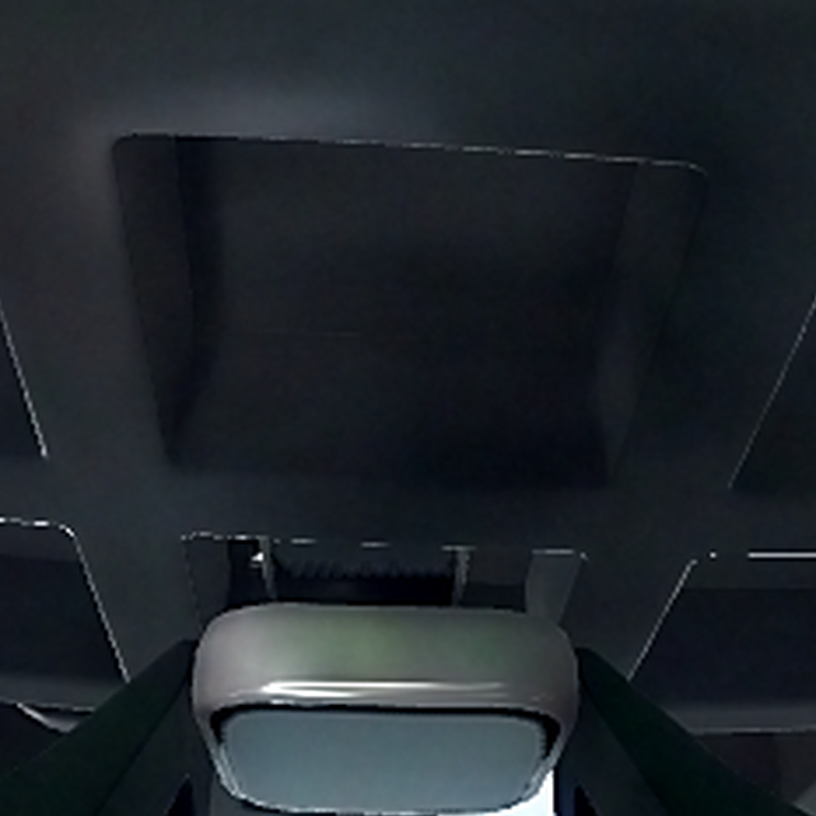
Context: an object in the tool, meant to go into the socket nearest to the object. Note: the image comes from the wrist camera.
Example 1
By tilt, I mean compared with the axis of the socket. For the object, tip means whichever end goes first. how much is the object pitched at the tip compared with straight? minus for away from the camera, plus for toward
+3°
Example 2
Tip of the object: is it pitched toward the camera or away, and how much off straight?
Toward, 3°
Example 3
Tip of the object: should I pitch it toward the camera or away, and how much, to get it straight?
Away, 3°
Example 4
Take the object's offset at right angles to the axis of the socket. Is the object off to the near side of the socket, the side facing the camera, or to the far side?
far
